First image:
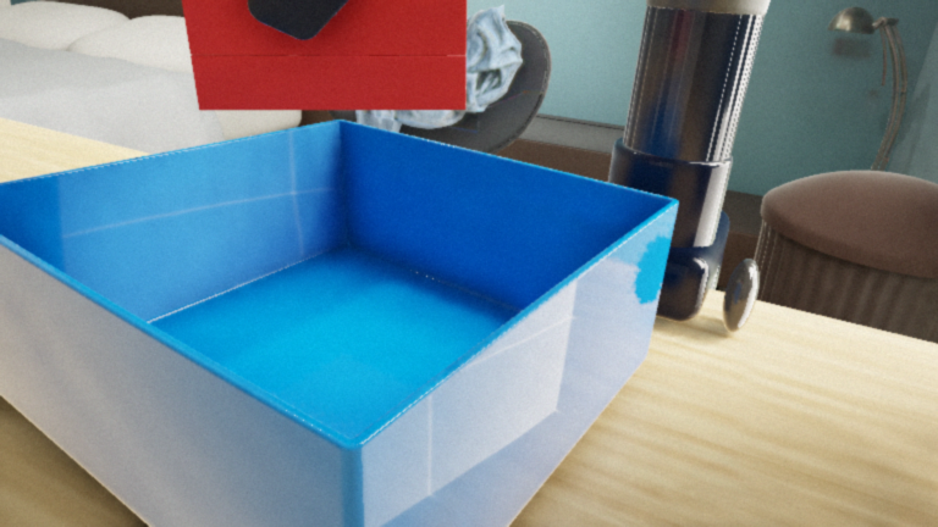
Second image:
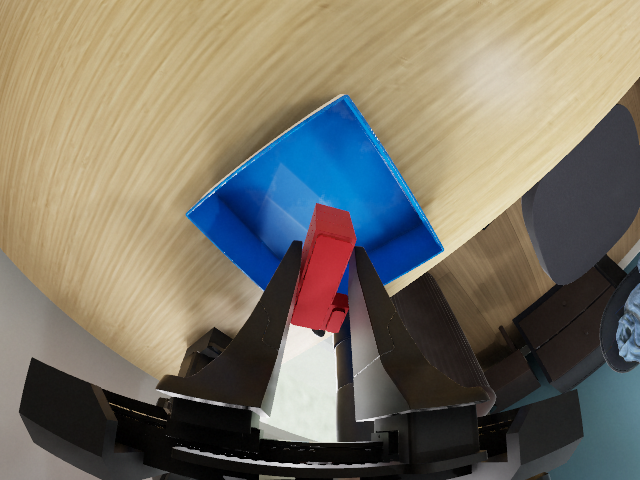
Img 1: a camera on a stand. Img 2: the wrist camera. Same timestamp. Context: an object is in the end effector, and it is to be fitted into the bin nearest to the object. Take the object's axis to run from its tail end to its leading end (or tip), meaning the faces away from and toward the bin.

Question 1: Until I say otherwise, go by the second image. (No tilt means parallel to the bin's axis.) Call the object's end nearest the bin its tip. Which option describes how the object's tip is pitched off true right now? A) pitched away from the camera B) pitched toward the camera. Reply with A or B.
A

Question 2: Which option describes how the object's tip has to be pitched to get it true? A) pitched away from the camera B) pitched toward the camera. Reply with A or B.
B

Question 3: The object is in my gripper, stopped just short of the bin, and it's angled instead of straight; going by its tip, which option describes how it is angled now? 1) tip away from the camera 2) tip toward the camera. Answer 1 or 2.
1

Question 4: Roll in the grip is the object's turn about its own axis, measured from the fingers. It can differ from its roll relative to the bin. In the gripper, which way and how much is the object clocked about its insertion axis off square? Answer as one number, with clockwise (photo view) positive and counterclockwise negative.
9°
